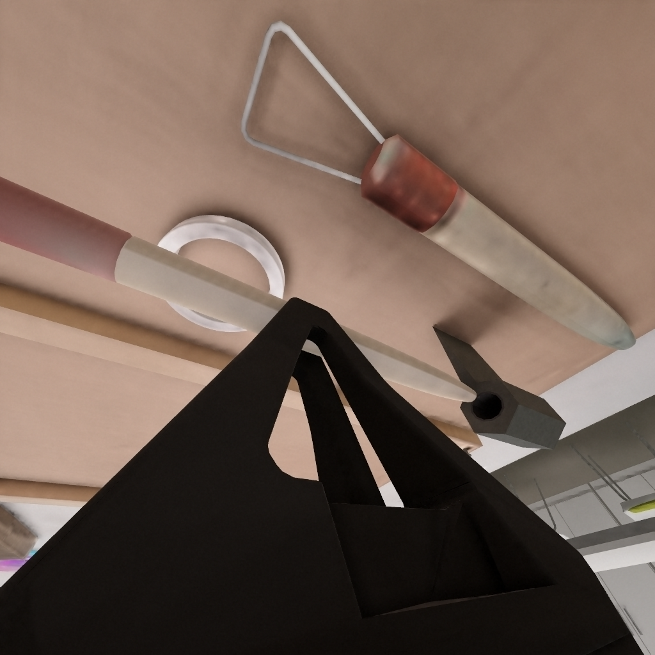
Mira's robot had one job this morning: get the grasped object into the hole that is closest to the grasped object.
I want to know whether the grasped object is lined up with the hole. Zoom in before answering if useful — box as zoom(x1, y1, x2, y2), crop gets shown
zoom(400, 340, 530, 470)
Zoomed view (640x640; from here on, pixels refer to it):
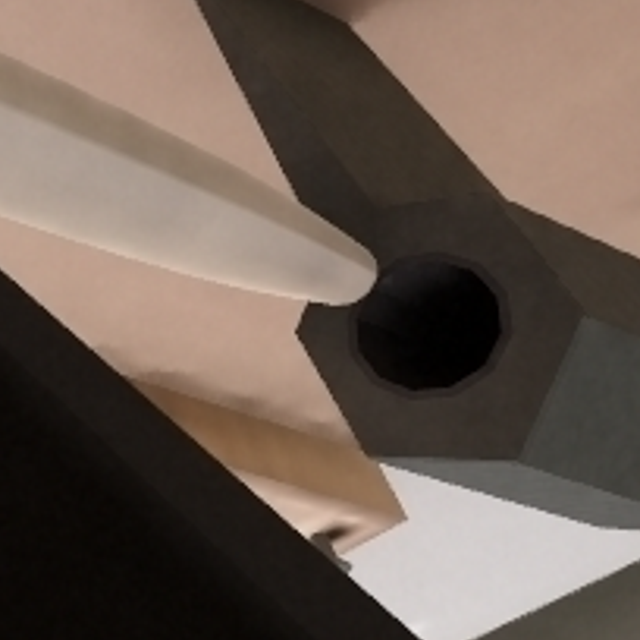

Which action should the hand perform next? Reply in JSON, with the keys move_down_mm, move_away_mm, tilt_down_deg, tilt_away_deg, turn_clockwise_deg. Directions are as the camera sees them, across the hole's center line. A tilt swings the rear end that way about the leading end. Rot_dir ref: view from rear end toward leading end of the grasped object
{"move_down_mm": 1.8, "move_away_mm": -7.0, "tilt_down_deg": 1, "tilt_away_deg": 3, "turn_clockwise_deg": 0}
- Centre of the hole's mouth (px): (425, 324)
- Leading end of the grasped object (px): (349, 277)
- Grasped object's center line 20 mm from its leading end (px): (227, 228)
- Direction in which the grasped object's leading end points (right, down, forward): [0.83, 0.35, 0.43]
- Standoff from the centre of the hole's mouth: 2.9 mm
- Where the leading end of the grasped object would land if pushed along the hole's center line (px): (367, 283)
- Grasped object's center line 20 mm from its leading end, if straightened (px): (216, 227)
